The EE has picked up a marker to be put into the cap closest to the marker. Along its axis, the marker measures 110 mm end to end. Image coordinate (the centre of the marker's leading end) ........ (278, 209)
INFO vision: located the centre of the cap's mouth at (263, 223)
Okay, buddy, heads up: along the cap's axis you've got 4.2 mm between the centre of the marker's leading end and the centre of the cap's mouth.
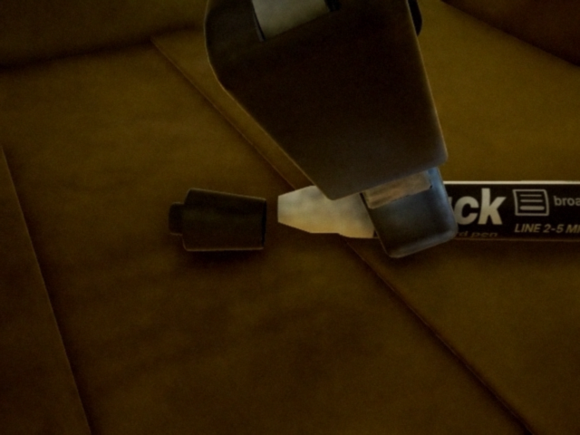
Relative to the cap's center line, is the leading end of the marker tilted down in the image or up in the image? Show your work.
Leading end at (278, 209)
50 mm back along its center line: (442, 210)
If it were straight, that would be at (442, 218)
The difference has a component of 8.7 px up in the image
At about 3.29 px/mm, that's 8.7 / 3.29 = 2.6 mm
Its tail end leans asin(2.6 / 50) = 3° that way, so its leading end points down in the image
=> down

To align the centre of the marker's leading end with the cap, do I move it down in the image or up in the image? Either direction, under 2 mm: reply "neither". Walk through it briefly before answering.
Leading end at (278, 209), cap at (263, 223)
Gap along the axis ≈ 4.2 mm
Pushed straight in, it lands at (264, 208)
Its miss has a component of 15.8 px up in the image
Scale that way ≈ 3.29 px/mm
Offset = 15.8 / 3.29 = 4.8 mm
=> down

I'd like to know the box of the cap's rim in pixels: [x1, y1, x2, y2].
[260, 199, 265, 248]

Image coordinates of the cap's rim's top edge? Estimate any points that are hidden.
(264, 199)

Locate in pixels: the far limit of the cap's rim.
(265, 223)

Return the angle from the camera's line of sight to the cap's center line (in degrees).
85°

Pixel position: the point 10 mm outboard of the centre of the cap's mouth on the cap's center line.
(296, 225)

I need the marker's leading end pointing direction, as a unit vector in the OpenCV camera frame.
[-1.00, -0.01, 0.03]

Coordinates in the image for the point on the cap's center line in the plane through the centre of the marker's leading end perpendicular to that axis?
(276, 224)
